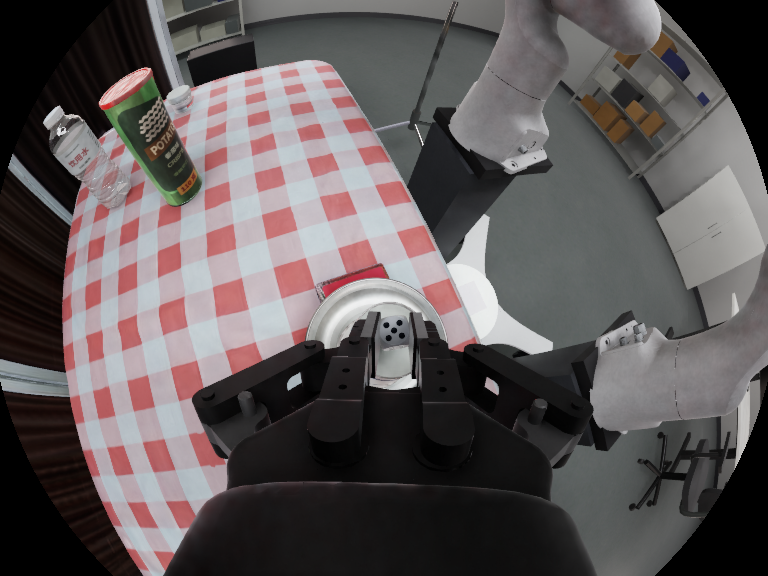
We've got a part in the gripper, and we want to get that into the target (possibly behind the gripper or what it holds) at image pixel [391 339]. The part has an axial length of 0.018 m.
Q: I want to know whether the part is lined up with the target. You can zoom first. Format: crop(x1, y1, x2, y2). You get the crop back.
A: crop(320, 250, 450, 380)
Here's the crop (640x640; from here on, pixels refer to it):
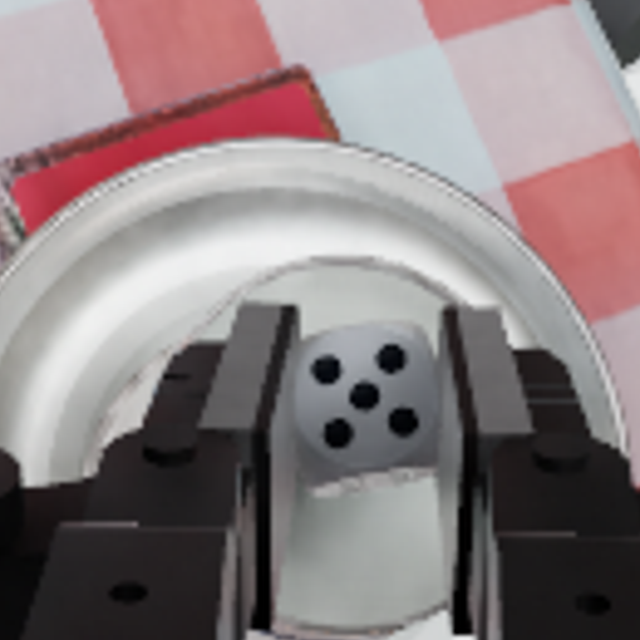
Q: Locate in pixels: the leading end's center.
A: [365, 422]
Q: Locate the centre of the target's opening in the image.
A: [351, 440]
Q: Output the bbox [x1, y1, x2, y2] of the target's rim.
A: [167, 262, 528, 625]
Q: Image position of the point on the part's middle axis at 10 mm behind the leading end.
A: [365, 408]
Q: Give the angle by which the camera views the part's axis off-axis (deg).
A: 9.9
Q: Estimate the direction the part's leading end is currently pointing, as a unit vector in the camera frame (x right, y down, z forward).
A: [0.04, 0.34, 0.94]
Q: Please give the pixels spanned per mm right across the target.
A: 7.3
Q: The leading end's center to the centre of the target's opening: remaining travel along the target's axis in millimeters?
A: Hard to tell when looking along the axis: about 1 to 20 mm. A look from the side would settle it.
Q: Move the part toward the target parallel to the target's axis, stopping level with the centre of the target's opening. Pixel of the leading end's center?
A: [345, 437]
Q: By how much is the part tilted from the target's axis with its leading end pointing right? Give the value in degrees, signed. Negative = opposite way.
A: 12.3
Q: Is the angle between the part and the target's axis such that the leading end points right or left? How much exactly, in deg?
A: 12.3 degrees right
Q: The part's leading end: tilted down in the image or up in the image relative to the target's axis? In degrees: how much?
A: 0.9 degrees down
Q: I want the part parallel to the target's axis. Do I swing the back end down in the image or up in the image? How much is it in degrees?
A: 0.9 degrees down
